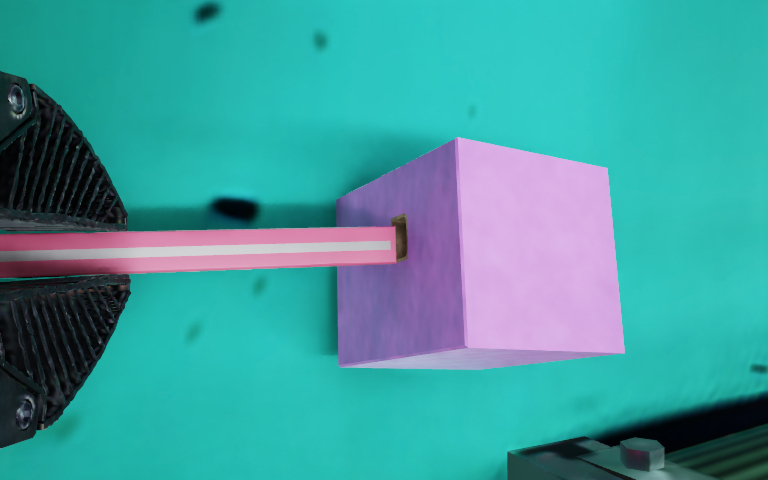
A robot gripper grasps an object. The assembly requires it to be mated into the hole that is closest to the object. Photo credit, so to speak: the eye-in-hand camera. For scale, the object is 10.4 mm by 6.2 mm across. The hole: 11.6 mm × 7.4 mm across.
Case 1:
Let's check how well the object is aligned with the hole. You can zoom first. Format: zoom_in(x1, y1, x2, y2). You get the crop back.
zoom_in(280, 170, 450, 340)
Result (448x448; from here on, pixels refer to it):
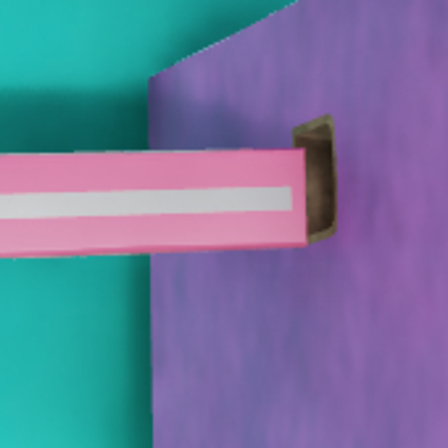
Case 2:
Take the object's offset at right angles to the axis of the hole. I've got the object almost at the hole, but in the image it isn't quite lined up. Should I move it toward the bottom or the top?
top
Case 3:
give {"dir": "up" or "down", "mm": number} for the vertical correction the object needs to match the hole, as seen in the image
{"dir": "up", "mm": 2}
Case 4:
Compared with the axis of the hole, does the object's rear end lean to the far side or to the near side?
Far side
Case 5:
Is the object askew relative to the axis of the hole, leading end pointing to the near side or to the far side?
Near side
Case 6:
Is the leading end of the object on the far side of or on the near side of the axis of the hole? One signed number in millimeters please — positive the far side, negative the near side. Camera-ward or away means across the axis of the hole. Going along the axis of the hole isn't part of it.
-5
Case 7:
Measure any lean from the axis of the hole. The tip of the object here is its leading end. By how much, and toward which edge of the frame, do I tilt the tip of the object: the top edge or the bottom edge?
8° toward the bottom edge
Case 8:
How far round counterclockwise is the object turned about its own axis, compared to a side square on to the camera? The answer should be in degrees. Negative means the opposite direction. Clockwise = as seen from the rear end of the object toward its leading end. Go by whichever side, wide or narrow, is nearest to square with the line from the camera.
0
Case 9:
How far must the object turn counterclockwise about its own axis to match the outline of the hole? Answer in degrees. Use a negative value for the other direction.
11
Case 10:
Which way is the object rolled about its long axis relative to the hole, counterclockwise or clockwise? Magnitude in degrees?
Clockwise, 11 degrees
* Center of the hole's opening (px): (314, 180)
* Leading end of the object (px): (297, 197)
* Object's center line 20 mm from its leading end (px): (115, 203)
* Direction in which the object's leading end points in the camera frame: [0.93, -0.03, 0.36]
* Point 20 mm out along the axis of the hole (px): (152, 161)
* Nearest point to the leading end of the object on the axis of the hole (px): (276, 176)
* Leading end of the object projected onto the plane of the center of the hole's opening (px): (336, 202)
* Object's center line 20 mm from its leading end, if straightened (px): (129, 179)
